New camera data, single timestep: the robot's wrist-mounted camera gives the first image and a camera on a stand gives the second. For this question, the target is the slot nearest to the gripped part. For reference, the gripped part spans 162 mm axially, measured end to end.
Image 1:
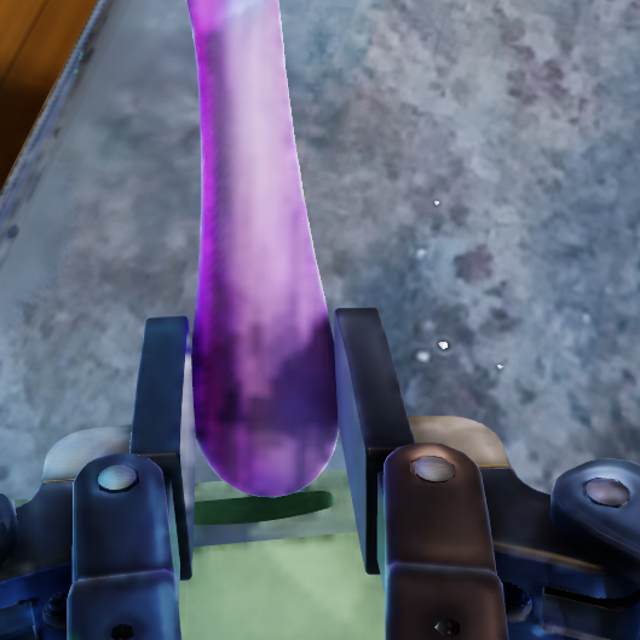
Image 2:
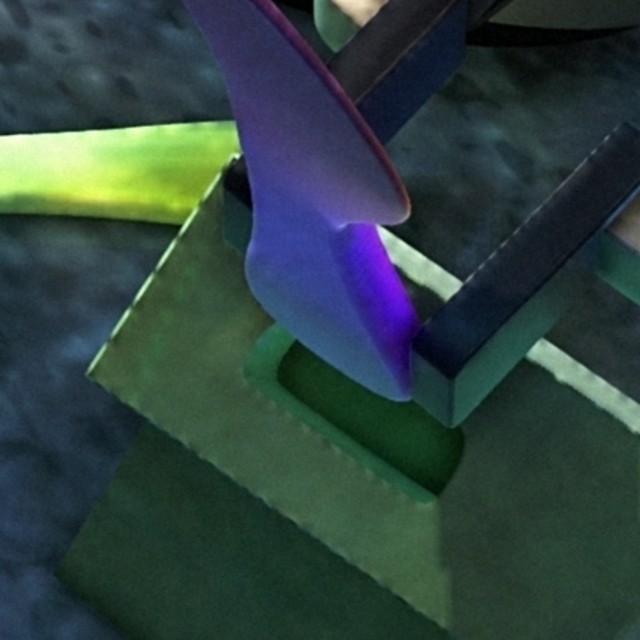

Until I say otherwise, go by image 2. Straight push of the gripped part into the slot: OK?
No. Swing the gripped part's tail end 9 degrees to the left and 10 degrees toward the bottom of the picture, pivoting on its leading end. Shift the gripped part 7 mm toward the bottom of the picture. Then push it straight in.
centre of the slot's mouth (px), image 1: [249, 509]
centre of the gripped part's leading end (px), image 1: [275, 488]
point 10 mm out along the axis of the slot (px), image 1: [244, 450]
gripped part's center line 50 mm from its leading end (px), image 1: [249, 197]
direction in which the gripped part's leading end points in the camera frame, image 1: [0.11, 0.95, 0.28]
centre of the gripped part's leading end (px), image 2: [350, 338]
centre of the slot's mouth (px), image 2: [361, 397]
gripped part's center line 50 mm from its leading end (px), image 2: [324, 241]
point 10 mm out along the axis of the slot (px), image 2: [343, 395]
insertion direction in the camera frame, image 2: [0.26, 0.04, 0.96]
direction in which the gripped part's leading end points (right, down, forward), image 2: [0.11, 0.21, 0.97]
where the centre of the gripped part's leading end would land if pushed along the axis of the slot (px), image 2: [359, 340]
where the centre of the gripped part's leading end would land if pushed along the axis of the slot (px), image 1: [278, 517]

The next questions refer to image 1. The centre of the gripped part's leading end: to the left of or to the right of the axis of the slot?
right

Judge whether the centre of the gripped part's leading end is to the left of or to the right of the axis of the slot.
right
